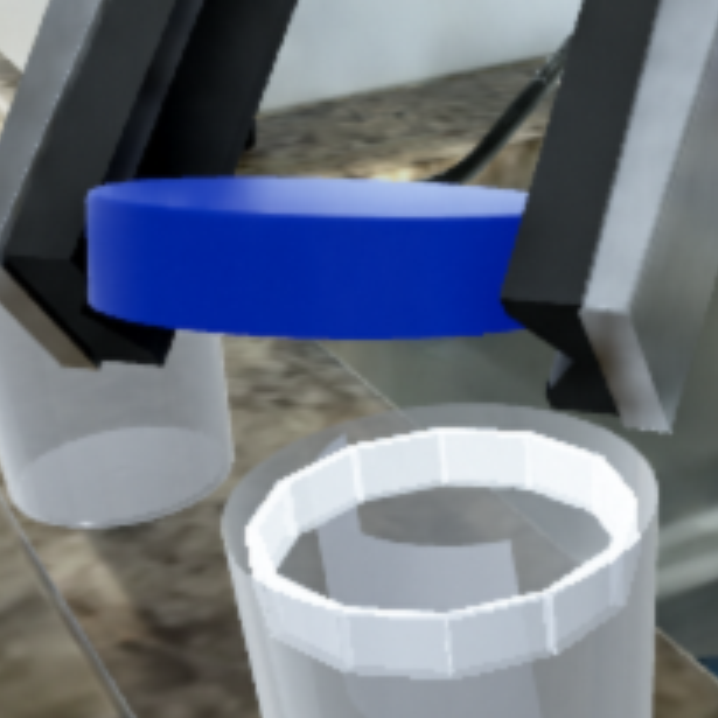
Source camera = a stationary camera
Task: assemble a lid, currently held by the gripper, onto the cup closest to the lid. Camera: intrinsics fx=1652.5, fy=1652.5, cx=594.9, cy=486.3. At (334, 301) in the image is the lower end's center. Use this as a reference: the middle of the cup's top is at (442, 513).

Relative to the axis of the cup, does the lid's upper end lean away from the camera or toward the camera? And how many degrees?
away, 14°
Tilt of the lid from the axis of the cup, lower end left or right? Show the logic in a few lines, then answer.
Lower end at (334, 301)
10 mm back along its center line: (334, 197)
If it were straight, that would be at (322, 202)
The difference has a component of 12.1 px right
At about 10.65 px/mm, that's 12.1 / 10.65 = 1.1 mm
Its upper end leans asin(1.1 / 10) = 6° that way, so its lower end points left
Answer: left
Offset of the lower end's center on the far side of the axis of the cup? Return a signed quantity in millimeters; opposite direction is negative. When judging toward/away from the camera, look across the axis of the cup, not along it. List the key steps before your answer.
Lower end at (334, 301), cup at (442, 513)
Gap along the axis ≈ 22.0 mm
Pushed straight on, it lands at (357, 499)
Its miss has a component of 23.2 px away from the camera
Scale that way ≈ 4.69 px/mm
Offset = 23.2 / 4.69 = 4.9 mm
Answer: 4.9
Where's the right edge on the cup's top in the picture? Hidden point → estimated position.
(635, 492)
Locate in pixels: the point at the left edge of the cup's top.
(244, 535)
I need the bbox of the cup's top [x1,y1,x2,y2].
[245, 427, 636, 619]
